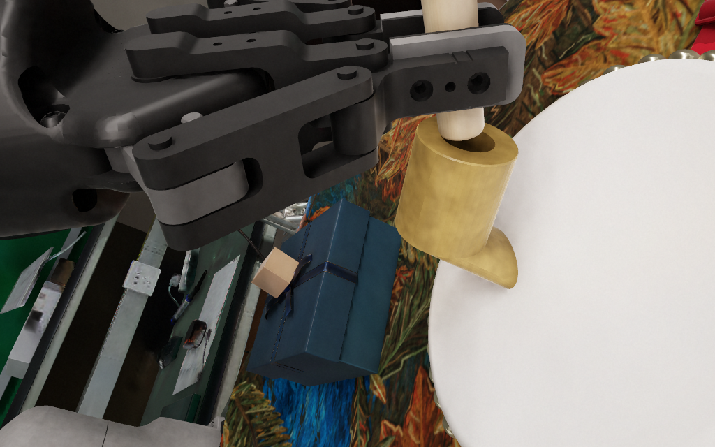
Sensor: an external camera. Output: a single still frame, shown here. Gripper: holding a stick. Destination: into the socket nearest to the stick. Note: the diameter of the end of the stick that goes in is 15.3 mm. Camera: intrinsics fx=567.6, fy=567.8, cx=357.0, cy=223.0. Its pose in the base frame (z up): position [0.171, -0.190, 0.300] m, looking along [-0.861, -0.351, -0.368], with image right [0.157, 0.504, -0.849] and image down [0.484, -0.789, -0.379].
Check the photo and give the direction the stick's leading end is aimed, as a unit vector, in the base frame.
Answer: [-0.12, -0.72, -0.68]
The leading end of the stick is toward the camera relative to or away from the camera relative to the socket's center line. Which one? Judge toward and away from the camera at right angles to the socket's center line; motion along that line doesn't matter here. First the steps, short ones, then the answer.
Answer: Leading end at (461, 130), socket at (467, 138)
Gap along the axis ≈ 3.5 mm
Pushed straight in, it lands at (458, 140)
Its miss has a component of 3.9 px toward the camera
Scale that way ≈ 1.26 px/mm
Offset = 3.9 / 1.26 = 3.1 mm
Answer: Toward
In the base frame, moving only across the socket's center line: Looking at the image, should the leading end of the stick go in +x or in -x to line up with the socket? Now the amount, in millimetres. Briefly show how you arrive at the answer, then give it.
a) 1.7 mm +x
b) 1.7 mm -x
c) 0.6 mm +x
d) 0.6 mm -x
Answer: Move right ≈ 2.7 mm, along [0.40, 0.31, -0.86]
Move away from the camera ≈ 3.1 mm, along [-0.91, 0.27, -0.33]
x: 2.7 × 0.4 + 3.1 × -0.91 = -1.7 mm
Answer: b
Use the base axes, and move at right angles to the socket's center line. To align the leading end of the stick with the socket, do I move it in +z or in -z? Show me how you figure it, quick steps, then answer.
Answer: Move right ≈ 2.7 mm, along [0.40, 0.31, -0.86]
Move away from the camera ≈ 3.1 mm, along [-0.91, 0.27, -0.33]
z: 2.7 × -0.86 + 3.1 × -0.33 = -3.3 mm
Answer: -z
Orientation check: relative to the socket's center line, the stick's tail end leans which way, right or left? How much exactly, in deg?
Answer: 19 degrees left
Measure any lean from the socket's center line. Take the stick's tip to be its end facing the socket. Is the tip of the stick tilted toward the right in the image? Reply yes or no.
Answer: yes
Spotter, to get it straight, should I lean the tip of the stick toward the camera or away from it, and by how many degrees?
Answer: Toward the camera, 8°
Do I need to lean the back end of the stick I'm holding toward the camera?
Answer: No.
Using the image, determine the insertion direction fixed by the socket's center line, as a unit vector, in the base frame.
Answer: [-0.13, -0.91, -0.39]
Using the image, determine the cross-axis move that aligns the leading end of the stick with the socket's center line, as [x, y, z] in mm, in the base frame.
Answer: [-1.8, 1.7, -3.3]
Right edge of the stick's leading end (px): (484, 130)
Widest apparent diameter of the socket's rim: 56 px
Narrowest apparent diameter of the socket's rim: 24 px
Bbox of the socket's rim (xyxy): [440, 125, 495, 152]
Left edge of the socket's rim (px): (440, 131)
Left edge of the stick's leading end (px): (439, 131)
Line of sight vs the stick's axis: 60 degrees
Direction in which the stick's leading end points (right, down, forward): [0.19, 0.77, 0.60]
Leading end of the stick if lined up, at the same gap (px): (470, 129)
